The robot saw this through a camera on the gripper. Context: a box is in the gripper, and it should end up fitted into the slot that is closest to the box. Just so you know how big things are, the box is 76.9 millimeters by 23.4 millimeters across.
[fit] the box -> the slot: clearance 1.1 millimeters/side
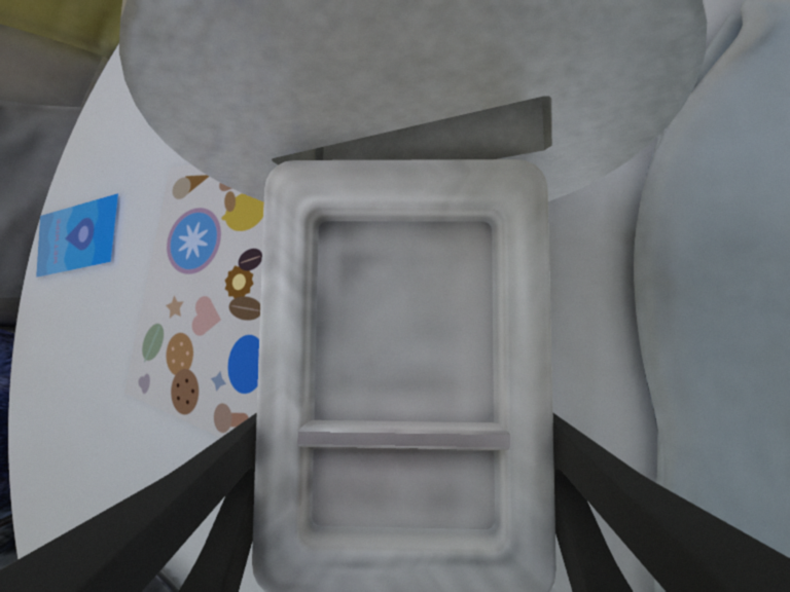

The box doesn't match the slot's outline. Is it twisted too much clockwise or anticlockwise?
clockwise

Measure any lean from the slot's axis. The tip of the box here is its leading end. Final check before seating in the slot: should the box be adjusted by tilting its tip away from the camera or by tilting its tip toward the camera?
It should be adjusted by tilting its tip 3° away from the camera.

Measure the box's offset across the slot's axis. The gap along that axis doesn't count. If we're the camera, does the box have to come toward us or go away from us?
toward us

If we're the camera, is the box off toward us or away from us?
away from us
